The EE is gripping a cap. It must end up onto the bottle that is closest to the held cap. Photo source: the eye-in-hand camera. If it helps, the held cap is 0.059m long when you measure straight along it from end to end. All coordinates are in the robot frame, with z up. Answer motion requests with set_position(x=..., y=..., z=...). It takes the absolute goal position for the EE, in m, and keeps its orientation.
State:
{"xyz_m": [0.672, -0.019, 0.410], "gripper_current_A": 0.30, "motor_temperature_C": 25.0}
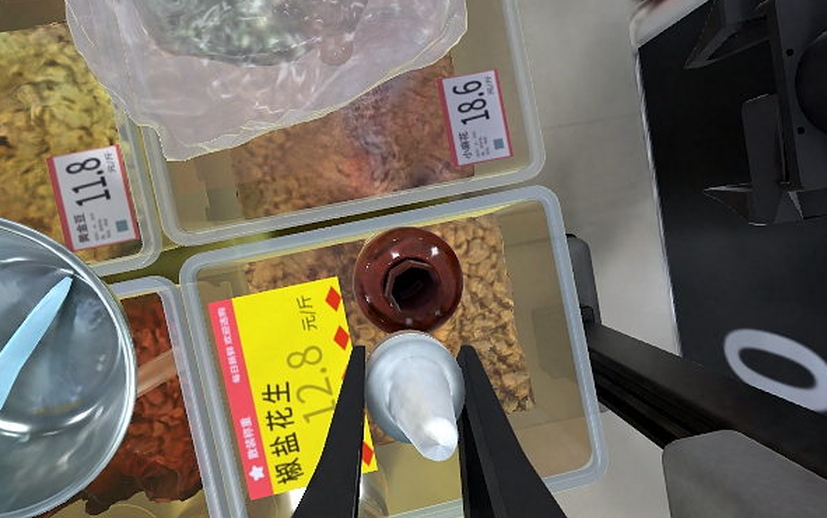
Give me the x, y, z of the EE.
[0.672, -0.019, 0.410]
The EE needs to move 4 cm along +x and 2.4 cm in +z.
set_position(x=0.712, y=-0.019, z=0.434)
